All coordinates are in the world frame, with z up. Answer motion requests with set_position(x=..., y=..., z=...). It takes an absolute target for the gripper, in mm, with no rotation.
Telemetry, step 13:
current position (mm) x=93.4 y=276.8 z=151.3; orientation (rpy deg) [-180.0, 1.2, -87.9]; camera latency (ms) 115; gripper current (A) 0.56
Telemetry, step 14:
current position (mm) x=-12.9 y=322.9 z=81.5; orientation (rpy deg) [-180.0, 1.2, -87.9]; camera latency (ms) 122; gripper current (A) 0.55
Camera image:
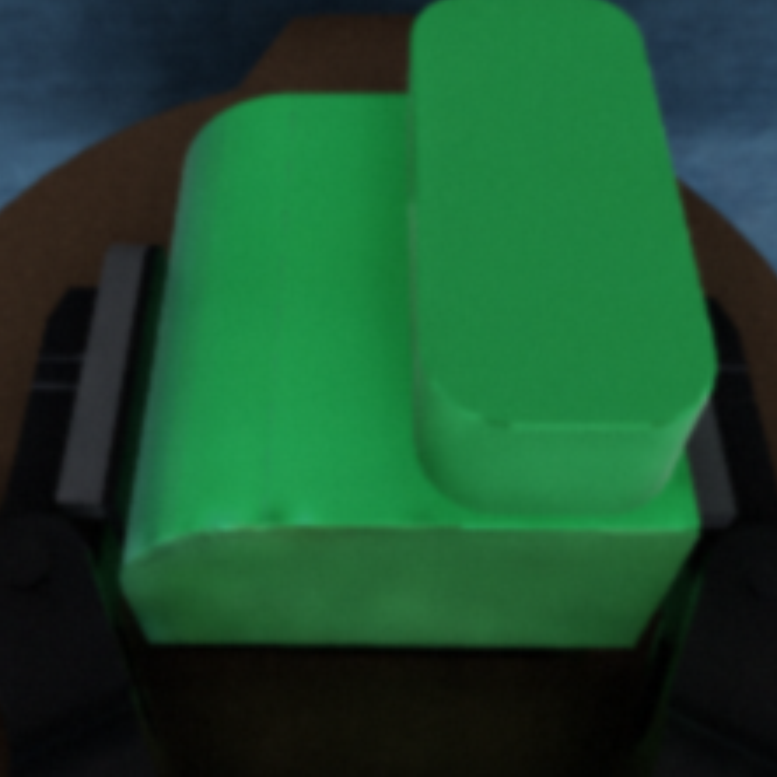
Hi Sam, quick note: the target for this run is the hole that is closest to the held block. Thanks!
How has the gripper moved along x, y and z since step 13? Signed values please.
x=-106.3 y=46.1 z=-69.8

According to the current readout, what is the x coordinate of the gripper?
-12.9

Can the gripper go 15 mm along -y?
set_position(x=-12.9, y=307.9, z=81.5)
